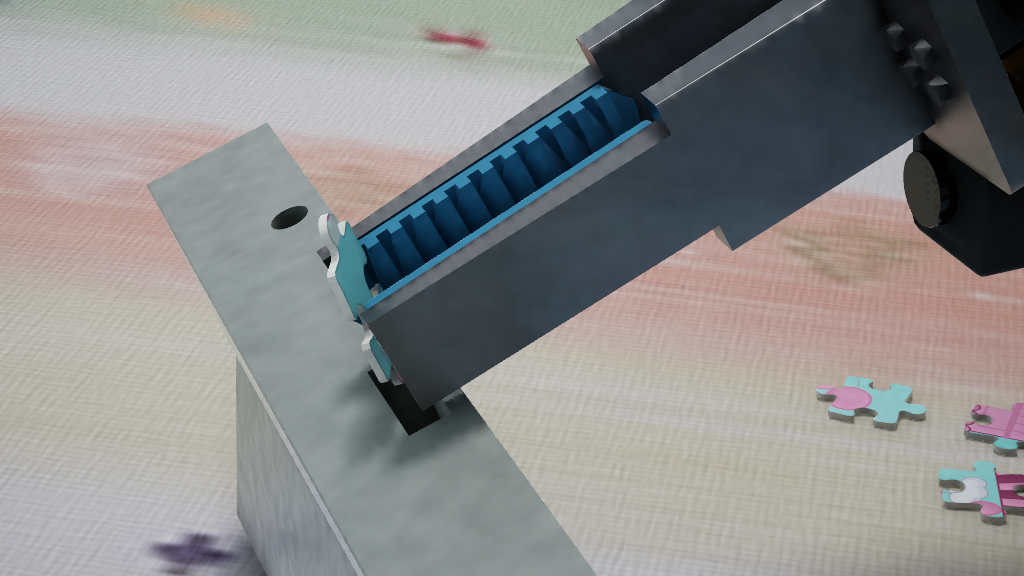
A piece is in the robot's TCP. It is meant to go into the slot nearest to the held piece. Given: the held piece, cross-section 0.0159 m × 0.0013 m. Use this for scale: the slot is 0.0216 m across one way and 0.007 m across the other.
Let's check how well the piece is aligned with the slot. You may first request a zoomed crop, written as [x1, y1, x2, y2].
[180, 206, 550, 576]
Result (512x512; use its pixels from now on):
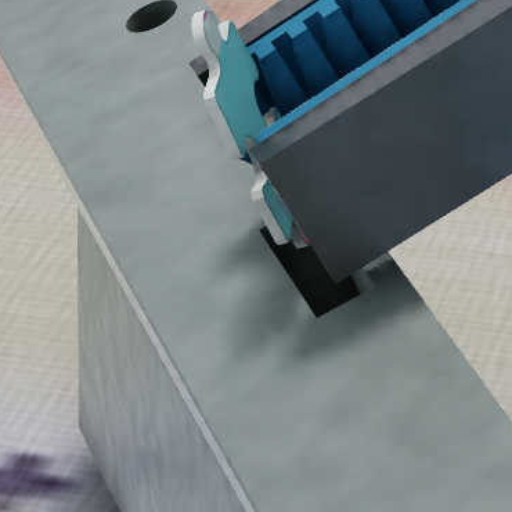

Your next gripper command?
Roll the piece 24 degrees counterclockwise, as seen from its rear end. Then guide it straight in.

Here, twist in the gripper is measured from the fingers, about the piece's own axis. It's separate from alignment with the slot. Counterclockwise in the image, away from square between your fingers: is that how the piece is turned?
No

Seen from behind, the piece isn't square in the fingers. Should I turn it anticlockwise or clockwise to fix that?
anticlockwise
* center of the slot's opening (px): (315, 257)
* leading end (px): (307, 240)
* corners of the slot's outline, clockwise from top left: (258, 229), (314, 199), (375, 286), (316, 318)
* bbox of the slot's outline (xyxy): [258, 199, 375, 318]
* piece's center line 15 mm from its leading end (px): (252, 128)
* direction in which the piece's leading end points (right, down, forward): [0.36, 0.79, 0.50]
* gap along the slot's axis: 2.1 mm
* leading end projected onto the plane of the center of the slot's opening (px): (315, 255)
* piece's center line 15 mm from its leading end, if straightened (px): (253, 128)
